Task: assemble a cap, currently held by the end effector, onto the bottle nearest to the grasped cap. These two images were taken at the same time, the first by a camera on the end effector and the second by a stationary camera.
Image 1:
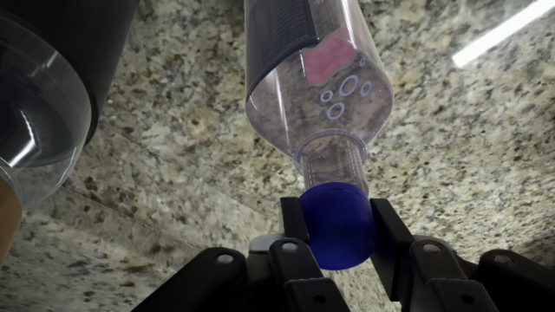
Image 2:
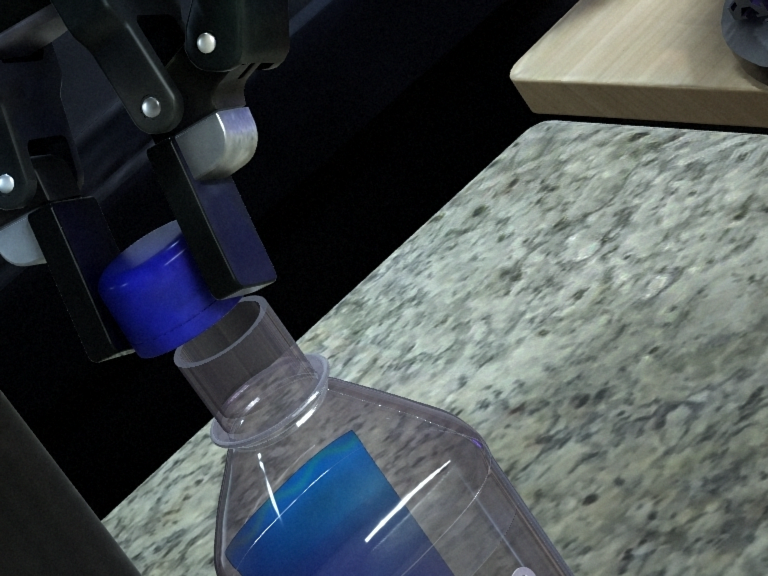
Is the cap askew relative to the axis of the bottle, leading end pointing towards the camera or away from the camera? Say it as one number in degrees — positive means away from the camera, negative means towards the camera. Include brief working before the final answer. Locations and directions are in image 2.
If it were straight, the cap would be seen about 69° from end-on
It's seen about 76° from end-on
Its rear end leans 76 - 69 = 7° away from the camera, so its leading end points towards the camera
=> -7
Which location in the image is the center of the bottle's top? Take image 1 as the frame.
(337, 195)
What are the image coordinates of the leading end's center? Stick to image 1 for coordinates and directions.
(331, 209)
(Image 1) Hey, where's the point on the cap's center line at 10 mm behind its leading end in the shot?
(335, 229)
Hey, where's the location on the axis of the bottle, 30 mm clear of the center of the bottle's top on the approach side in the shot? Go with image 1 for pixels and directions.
(350, 261)
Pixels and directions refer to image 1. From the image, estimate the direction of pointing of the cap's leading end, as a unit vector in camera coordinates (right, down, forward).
[-0.03, -0.63, 0.77]
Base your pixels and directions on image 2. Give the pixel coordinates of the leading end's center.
(193, 319)
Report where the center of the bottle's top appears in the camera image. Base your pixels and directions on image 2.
(220, 331)
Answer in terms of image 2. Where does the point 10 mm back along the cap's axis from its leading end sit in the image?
(169, 283)
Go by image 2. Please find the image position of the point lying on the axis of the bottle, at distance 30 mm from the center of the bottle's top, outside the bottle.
(147, 229)
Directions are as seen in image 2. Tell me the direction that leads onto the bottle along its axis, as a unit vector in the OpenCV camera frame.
[0.52, 0.76, 0.38]
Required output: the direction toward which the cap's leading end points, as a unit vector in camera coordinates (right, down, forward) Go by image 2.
[0.53, 0.80, 0.27]
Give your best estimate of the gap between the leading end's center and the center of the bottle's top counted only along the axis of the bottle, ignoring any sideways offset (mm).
6.0
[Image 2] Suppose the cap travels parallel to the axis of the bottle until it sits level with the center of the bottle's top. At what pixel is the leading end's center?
(208, 339)
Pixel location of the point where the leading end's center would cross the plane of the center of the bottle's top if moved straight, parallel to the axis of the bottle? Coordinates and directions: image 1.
(329, 197)
